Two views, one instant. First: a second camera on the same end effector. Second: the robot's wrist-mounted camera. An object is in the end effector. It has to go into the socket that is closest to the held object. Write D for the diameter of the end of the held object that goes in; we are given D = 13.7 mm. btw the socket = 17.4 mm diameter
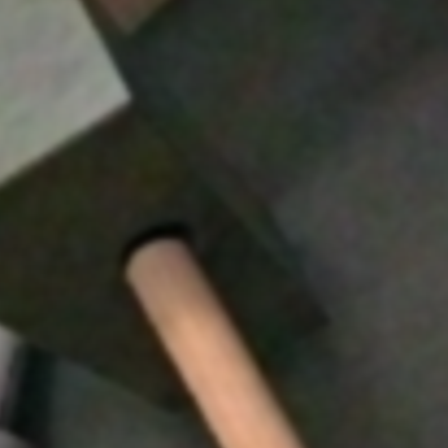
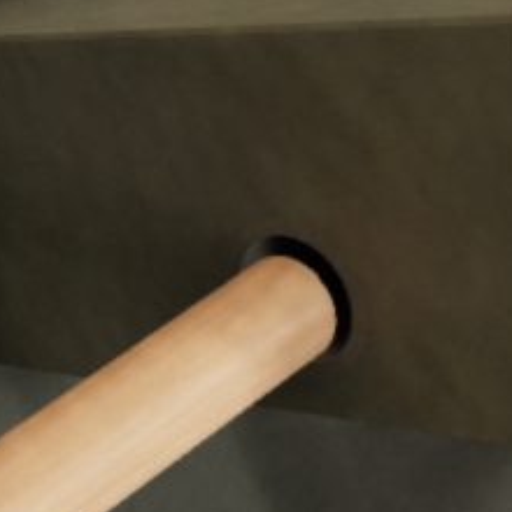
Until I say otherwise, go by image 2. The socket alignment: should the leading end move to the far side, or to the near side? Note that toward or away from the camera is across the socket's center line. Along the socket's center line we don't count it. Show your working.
Image 2: leading end at (298, 301), socket at (294, 300)
Image 1: leading end at (156, 257), socket at (162, 252)
Let g be the gap along the axis, d the offset away from image 2's camera, and s the offset downward in image 2
s ≈ 0.4 mm
In image 2 it looks -0.3 mm out along the axis: 0.72 g + 0.69 d = -0.3
In image 1 it looks -1.6 mm across the axis (right is positive): 0.72 d + 0.69 s = -1.6
Solving: g = 2.1 mm, d = -2.6 mm
Answer: Far side
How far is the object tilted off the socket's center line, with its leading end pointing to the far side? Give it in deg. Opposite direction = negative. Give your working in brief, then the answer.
Leading end at (298, 301)
30 mm back along its center line: (133, 418)
If it were straight, that would be at (141, 413)
The difference has a component of 9.7 px to the far side
At about 5.34 px/mm, that's 9.7 / 5.34 = 1.8 mm
Its tail end leans asin(1.8 / 30) = 3° that way, so its leading end points to the near side
Answer: -3
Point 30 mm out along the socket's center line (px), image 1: (223, 371)
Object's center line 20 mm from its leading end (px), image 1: (201, 337)
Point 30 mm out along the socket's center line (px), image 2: (139, 410)
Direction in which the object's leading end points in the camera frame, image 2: [0.71, -0.53, 0.47]
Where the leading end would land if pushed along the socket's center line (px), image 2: (307, 294)
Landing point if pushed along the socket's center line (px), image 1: (152, 250)
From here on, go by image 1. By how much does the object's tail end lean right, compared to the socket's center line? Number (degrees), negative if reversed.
+3
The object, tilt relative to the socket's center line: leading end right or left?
Left
